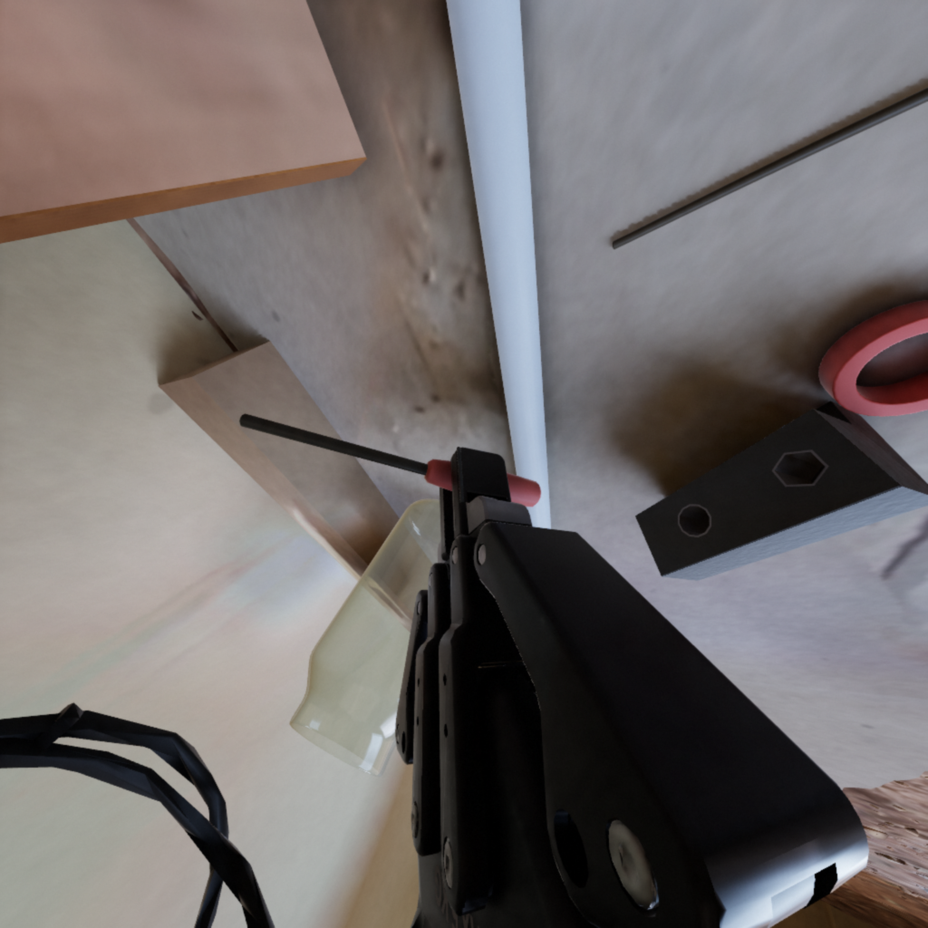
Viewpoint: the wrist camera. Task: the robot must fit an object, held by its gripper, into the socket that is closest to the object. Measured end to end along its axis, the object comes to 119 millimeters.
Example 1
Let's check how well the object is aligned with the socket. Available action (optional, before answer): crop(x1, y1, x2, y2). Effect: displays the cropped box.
crop(420, 270, 840, 690)
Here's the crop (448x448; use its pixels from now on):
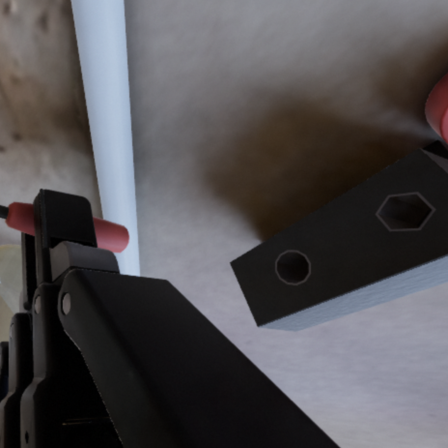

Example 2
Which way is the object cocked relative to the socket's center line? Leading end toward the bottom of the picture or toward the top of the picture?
Down

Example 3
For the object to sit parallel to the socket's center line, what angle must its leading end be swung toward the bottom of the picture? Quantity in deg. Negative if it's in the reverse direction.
-3

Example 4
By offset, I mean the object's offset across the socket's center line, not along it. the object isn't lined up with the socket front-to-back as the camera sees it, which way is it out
forward, toward the camera

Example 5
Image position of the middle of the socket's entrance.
(292, 267)

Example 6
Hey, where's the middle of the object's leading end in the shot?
(124, 240)

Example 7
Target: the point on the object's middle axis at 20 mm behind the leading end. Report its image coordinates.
(81, 229)

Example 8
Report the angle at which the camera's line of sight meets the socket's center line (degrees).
35°

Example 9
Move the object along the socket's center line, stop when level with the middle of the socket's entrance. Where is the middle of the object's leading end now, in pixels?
(313, 275)
